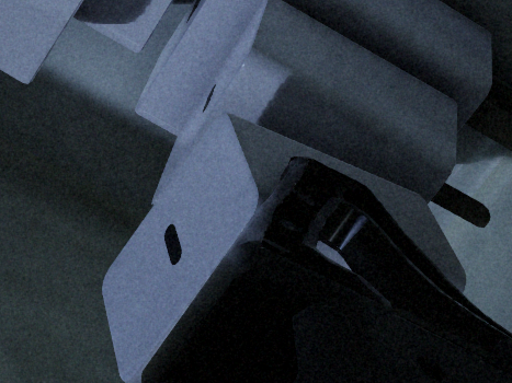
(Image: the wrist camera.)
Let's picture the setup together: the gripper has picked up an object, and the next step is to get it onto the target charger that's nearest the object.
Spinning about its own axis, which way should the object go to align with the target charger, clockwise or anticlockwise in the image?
It should go anticlockwise.
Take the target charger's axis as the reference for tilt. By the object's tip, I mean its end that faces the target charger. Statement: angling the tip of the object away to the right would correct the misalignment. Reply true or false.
true
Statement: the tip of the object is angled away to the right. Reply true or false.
false
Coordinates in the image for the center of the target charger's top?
x=299, y=191
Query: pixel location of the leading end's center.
x=263, y=233
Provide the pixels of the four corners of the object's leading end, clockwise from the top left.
x=221, y=105, x=418, y=190, x=299, y=341, x=99, y=277
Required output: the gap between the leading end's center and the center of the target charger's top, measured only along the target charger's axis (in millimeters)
14.1 mm
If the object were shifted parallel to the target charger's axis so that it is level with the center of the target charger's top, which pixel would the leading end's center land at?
x=274, y=187
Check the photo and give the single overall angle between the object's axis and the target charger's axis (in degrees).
22°
